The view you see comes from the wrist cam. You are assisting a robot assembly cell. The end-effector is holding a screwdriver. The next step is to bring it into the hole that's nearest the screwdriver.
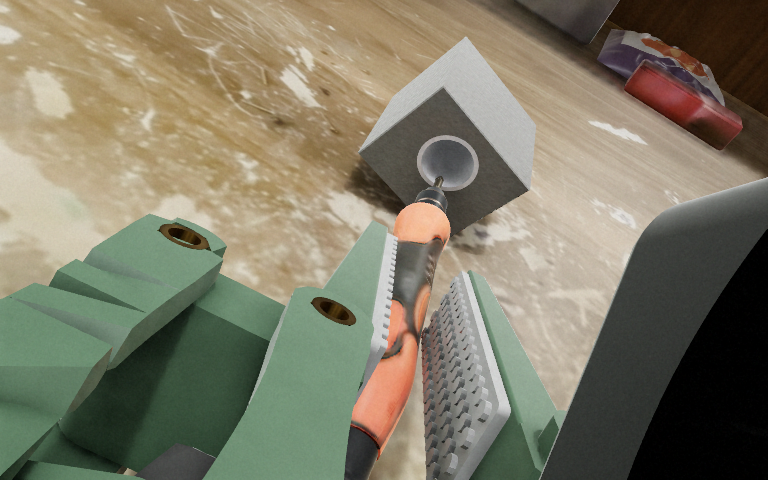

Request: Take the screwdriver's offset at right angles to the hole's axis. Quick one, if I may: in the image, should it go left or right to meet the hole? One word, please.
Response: right
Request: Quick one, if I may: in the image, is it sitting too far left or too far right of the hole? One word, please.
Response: left
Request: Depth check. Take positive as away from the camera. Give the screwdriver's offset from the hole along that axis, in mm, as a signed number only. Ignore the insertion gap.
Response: +4
